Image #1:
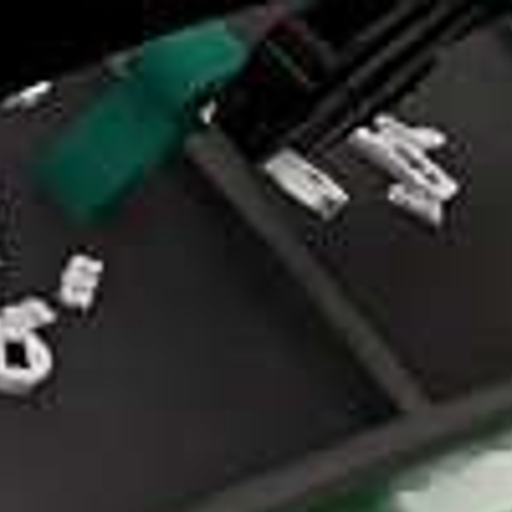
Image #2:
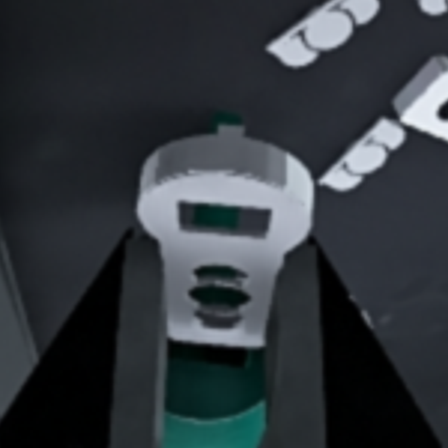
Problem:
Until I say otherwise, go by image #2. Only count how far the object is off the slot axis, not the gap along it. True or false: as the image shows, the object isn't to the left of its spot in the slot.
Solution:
True
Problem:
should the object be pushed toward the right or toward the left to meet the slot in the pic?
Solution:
toward the left
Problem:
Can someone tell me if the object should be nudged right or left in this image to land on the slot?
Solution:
It should be nudged left.
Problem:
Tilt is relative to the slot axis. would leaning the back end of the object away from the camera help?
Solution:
yes
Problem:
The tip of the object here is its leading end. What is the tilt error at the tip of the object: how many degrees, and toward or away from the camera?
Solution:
10° away from the camera
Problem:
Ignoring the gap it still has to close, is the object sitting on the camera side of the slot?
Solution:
No
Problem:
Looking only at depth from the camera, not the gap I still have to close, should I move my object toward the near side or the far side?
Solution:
Toward the near side.
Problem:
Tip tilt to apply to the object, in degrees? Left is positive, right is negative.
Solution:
+4°
